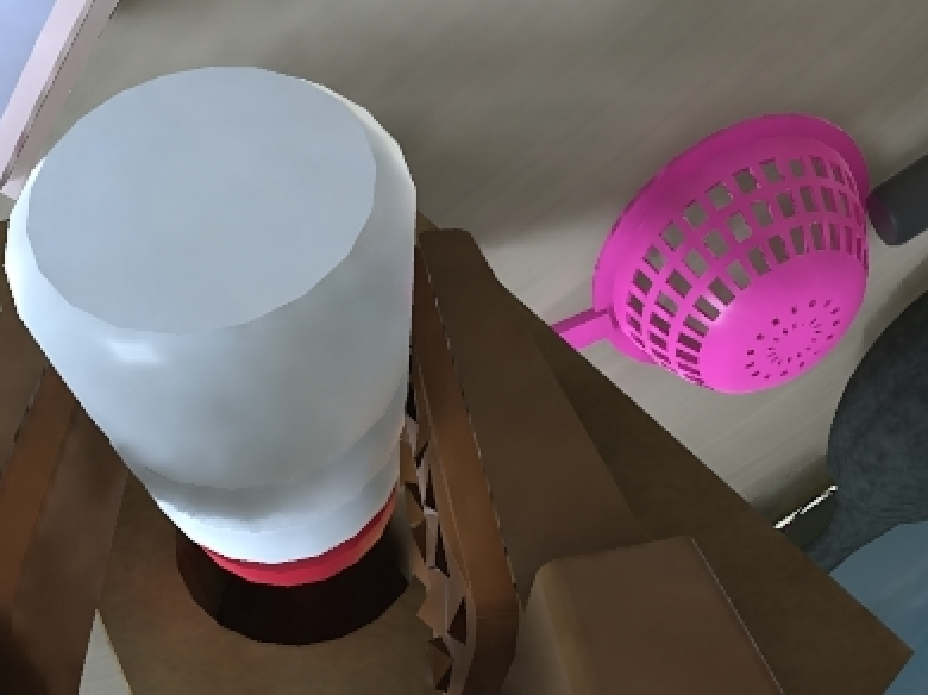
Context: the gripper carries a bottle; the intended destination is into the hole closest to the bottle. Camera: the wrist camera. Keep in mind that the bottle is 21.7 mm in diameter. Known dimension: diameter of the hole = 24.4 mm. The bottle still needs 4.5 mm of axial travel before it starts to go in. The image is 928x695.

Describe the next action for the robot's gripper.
Swing the bottle's tail end 2.2° to the right and 11.6° further from the camera, pivoting on its leading end. Move the bottle 3.1 mm nearer to the camera. Then guide it straight in.
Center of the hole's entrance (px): (297, 533)
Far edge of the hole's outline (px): (277, 437)
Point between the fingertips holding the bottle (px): (260, 310)
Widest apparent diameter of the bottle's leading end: 215 px
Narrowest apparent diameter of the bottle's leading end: 194 px
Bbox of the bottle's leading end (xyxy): [181, 391, 397, 588]
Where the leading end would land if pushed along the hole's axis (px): (292, 507)
